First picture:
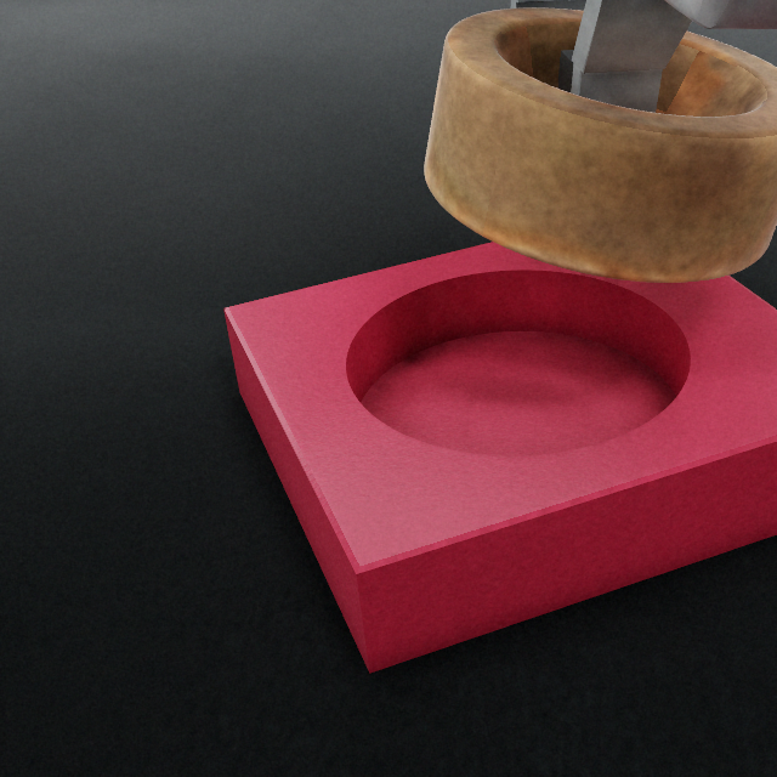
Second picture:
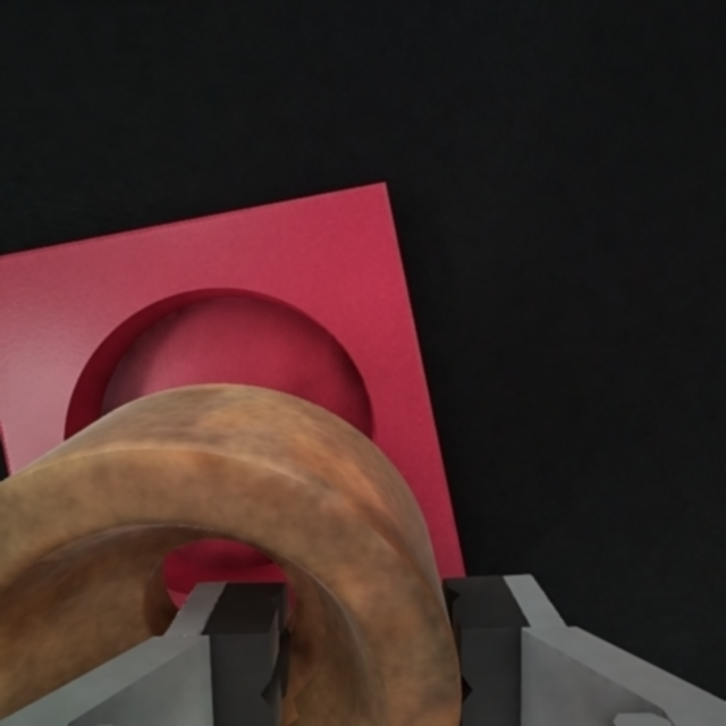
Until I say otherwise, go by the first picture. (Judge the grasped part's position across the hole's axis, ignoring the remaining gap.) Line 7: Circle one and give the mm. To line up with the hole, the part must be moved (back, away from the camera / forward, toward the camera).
Forward, toward the camera, 14.7 mm
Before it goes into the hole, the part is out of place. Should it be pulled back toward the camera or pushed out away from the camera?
Pulled back
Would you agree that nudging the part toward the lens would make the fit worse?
No
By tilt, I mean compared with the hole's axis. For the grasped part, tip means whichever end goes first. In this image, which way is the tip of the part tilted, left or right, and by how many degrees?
Left, 12.4 degrees
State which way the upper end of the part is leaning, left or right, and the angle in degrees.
Right, 12.4 degrees
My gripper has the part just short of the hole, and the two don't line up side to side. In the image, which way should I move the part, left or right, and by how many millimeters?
Left, 17.8 mm
